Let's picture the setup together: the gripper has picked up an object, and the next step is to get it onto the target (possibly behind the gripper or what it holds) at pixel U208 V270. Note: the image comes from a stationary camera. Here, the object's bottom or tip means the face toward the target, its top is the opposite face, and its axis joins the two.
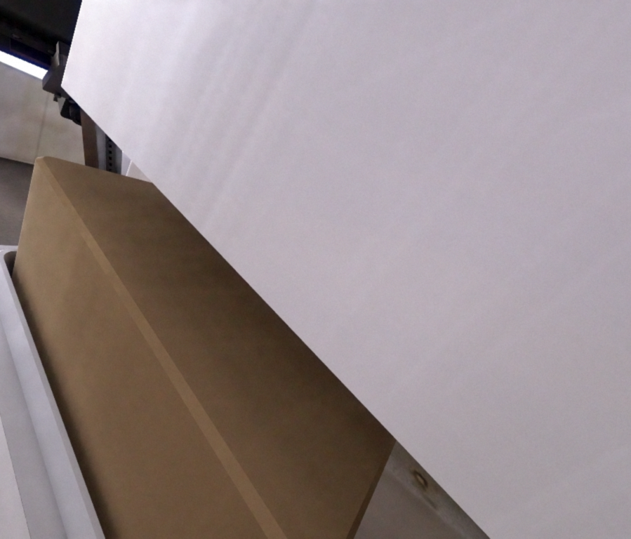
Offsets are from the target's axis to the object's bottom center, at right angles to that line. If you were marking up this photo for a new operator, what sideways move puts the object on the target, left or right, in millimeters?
Left, 29.5 mm
